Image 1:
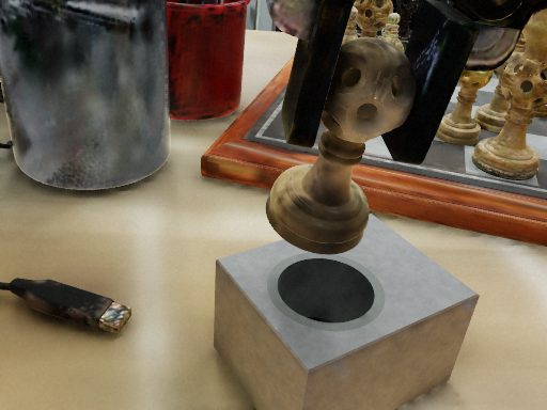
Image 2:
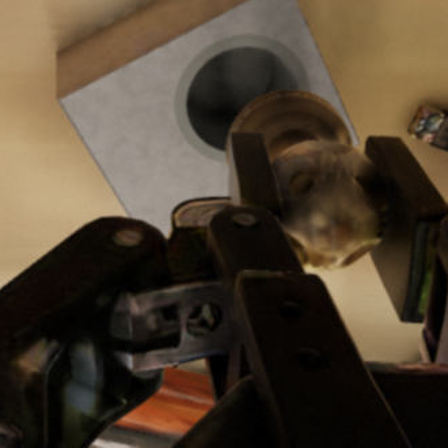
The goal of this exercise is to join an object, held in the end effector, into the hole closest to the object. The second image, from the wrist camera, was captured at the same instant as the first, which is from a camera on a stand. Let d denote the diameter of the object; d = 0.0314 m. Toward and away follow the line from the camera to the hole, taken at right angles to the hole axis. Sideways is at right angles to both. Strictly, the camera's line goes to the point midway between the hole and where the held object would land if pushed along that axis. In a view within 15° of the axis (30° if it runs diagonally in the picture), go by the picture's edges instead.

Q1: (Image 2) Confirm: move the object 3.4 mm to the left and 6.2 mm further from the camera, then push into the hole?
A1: No. That move goes the wrong way. Tilt the object's back end 13 degrees further from the camera, pivoting on its leading end. Move the object 3.4 mm to the left and 6.2 mm nearer to the camera. Then slide it straight in.
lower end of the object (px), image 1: (314, 217)
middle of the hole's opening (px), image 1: (325, 288)
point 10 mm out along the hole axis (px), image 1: (329, 264)
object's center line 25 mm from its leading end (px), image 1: (338, 154)
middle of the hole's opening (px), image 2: (242, 101)
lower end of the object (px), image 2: (287, 149)
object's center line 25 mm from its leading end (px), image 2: (303, 177)
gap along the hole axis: 25.5 mm
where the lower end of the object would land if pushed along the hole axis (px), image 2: (263, 111)
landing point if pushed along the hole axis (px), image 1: (306, 281)
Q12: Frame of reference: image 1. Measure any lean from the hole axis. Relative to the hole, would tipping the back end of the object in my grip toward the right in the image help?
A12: No
